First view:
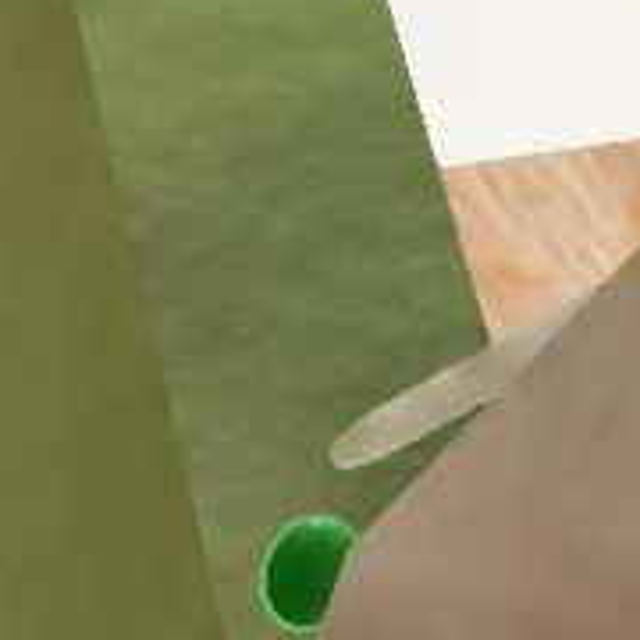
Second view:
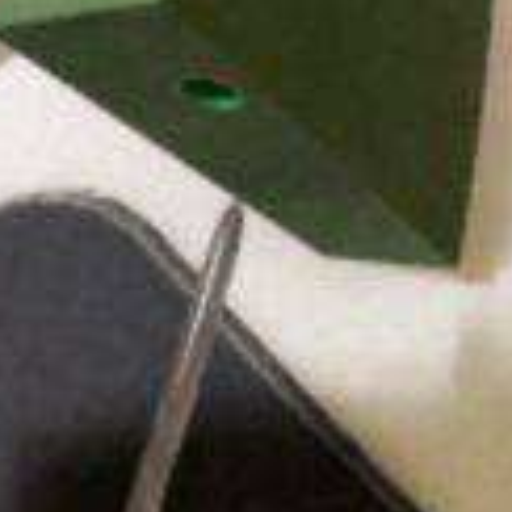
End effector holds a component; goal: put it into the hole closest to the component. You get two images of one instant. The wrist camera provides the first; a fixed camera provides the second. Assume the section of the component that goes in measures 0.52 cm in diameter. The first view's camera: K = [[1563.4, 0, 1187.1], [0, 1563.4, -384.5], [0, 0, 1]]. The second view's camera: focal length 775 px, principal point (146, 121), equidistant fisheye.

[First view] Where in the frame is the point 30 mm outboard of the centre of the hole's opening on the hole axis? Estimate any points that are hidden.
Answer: (571, 442)
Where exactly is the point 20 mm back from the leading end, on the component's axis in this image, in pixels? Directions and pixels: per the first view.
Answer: (513, 359)
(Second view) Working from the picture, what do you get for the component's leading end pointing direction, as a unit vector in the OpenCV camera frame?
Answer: [0.30, -0.91, 0.29]
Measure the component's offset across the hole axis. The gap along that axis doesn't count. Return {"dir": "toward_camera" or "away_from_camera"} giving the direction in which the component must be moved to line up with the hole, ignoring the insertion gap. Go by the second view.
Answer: {"dir": "toward_camera"}
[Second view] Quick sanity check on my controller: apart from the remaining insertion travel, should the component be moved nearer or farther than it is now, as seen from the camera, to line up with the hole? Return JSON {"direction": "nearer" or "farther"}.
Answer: {"direction": "nearer"}
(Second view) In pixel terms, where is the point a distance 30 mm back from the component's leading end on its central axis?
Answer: (152, 478)
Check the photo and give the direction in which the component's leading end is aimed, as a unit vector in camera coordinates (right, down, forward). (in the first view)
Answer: [-0.79, 0.51, 0.34]
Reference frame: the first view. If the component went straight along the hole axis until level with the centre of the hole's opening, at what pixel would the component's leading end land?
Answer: (260, 497)
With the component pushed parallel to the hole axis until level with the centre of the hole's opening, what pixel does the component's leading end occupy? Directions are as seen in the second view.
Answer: (258, 118)
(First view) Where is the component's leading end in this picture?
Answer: (332, 458)
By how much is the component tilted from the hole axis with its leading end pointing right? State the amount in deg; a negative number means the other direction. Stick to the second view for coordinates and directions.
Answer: 1
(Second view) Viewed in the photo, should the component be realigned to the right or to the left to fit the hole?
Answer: Left
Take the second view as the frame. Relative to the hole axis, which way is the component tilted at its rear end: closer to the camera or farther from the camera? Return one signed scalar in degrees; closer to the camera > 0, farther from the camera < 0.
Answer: -1
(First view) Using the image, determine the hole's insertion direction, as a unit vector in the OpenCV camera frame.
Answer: [-0.77, 0.51, 0.37]
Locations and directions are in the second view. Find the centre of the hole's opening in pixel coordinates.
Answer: (210, 93)
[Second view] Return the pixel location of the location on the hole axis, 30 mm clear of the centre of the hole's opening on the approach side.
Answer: (128, 378)
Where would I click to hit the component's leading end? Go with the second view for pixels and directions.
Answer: (238, 198)
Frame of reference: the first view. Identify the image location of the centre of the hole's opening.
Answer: (313, 572)
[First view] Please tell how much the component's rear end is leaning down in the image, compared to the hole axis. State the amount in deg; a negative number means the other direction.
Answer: 0
